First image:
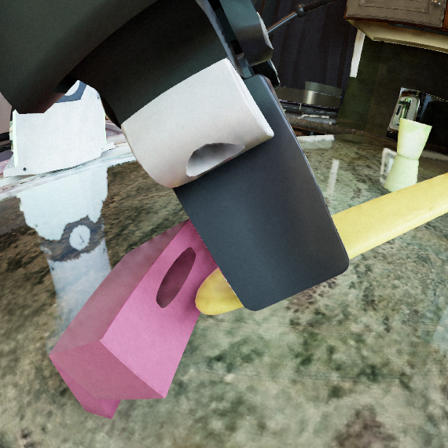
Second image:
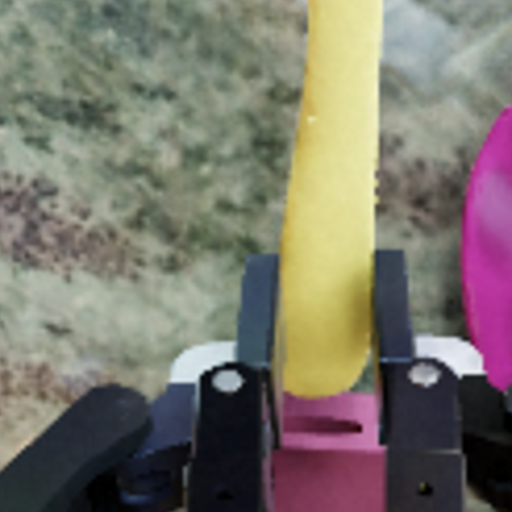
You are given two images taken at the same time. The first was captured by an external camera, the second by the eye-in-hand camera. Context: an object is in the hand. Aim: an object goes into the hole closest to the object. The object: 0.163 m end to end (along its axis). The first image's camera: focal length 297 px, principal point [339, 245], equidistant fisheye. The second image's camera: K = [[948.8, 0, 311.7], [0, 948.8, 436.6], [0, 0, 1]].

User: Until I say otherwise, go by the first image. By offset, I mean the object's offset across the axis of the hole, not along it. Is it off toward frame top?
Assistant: No
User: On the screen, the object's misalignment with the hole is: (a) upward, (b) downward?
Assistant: (b) downward
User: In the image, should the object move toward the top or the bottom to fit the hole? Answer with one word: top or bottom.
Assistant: top
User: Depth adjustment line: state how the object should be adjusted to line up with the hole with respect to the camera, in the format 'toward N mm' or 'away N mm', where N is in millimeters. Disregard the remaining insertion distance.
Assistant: toward 2.0 mm
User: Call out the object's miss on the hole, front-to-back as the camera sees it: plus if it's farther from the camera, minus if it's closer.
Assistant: +2.0 mm
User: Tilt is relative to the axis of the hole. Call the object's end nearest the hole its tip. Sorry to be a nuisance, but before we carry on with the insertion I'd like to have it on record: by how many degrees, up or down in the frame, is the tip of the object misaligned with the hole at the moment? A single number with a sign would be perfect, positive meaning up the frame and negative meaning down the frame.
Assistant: -4°
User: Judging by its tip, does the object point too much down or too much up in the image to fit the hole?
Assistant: down
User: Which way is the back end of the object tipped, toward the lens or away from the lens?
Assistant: Away from the lens
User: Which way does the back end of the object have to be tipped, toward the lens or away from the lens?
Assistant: Toward the lens
